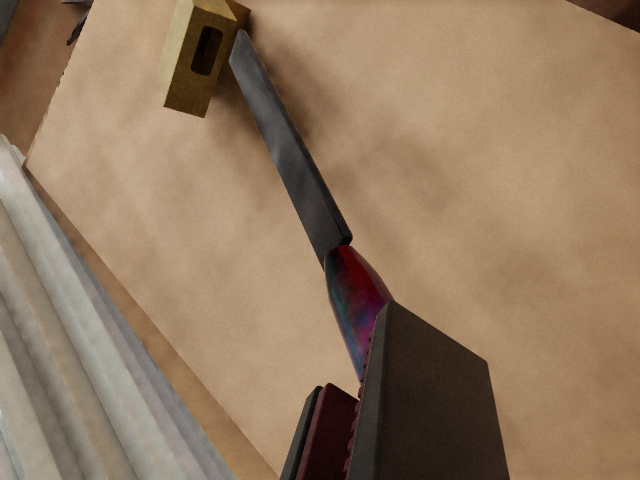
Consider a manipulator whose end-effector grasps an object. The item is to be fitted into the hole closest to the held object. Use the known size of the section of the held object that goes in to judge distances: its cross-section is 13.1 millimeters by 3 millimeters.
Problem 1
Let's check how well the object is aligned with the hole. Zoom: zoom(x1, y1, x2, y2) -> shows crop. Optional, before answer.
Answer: zoom(170, 0, 320, 150)
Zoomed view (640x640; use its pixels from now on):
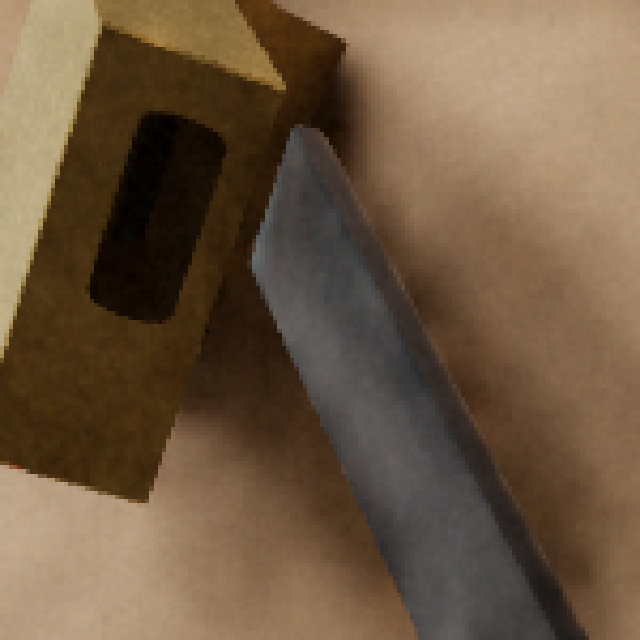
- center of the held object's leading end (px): (284, 196)
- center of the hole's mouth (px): (156, 219)
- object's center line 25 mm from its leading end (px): (365, 362)
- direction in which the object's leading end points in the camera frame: [-0.33, -0.69, 0.65]
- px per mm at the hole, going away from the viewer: 11.9
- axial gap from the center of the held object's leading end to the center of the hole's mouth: 16.1 mm
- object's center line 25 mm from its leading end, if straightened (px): (336, 295)

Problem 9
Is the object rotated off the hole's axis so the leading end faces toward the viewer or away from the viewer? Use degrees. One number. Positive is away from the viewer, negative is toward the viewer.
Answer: -13

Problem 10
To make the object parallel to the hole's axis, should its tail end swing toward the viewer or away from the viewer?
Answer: toward

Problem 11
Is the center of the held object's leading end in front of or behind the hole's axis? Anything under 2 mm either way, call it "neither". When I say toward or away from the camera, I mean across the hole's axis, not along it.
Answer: in front

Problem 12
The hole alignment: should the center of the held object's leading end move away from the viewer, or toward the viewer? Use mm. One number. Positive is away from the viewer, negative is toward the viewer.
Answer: +2.5
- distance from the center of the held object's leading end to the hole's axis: 10.7 mm
